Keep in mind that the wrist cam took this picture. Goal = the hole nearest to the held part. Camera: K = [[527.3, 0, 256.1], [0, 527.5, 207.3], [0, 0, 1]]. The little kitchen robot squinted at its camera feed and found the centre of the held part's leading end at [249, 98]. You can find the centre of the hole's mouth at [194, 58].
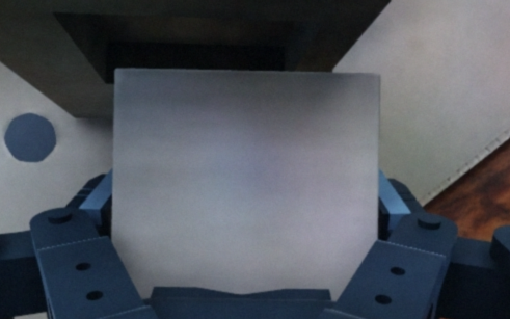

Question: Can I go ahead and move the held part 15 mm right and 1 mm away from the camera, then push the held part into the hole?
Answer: No. That move goes the wrong way. Turn the held part 5° clockwise, as seen from its tail end. Shift the held part 15 mm left and 1 mm away from the camera. Then push it straight in.
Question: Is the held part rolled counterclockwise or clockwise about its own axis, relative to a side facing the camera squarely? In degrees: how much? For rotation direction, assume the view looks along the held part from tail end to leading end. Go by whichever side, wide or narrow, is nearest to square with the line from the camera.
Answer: 1° counterclockwise
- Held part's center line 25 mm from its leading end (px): [247, 188]
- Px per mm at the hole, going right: 3.6
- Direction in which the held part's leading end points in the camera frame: [0.02, -1.00, 0.00]
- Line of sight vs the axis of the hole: 73°
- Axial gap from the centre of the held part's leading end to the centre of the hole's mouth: 11 mm
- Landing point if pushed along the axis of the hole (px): [249, 58]
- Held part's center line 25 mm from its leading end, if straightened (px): [249, 188]
